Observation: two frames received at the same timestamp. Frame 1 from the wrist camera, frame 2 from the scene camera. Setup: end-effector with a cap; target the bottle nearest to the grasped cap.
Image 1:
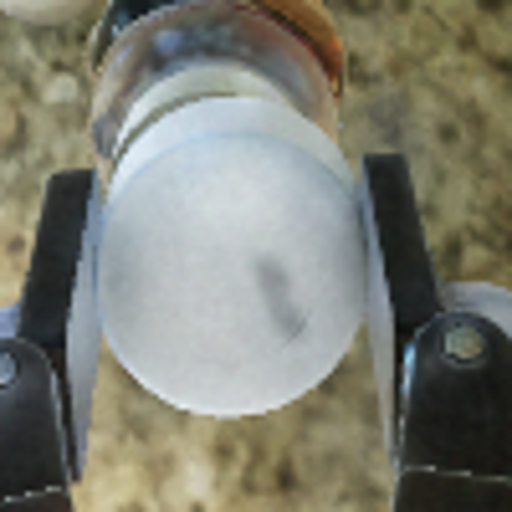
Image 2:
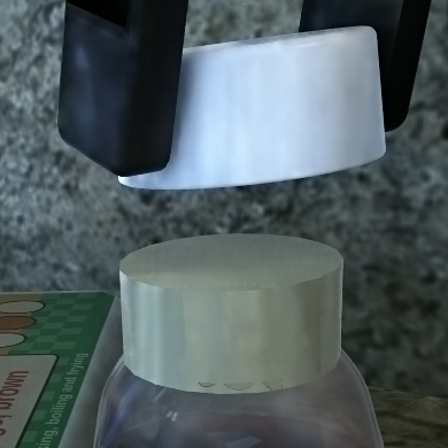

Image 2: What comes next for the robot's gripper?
Tilt the cap's rear end 3.2 degrees to the right and 3.0 degrees toward the viewer, pivoting on its leading end. Move the cap 3.3 mm to the left and 2.4 mm toward the viewer. Then guide it straight on.
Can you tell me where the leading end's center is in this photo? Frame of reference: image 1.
(233, 229)
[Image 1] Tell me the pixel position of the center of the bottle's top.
(209, 196)
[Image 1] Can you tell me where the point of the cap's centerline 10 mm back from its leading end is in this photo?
(232, 251)
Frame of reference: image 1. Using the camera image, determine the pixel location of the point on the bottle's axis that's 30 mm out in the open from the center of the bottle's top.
(204, 274)
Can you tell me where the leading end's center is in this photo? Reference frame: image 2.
(247, 166)
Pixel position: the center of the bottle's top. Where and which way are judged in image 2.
(227, 259)
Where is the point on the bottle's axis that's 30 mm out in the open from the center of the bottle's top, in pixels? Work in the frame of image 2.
(225, 69)
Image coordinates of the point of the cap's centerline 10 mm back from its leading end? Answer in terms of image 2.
(243, 102)
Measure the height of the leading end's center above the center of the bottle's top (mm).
14.6
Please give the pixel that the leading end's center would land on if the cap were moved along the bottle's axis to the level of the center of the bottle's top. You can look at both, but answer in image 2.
(248, 255)
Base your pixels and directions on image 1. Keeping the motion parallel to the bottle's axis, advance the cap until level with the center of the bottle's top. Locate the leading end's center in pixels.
(233, 195)
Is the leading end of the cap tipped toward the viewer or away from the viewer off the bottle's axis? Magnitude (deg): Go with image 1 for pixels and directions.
4.3 degrees away
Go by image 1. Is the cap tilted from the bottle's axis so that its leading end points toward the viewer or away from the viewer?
Away
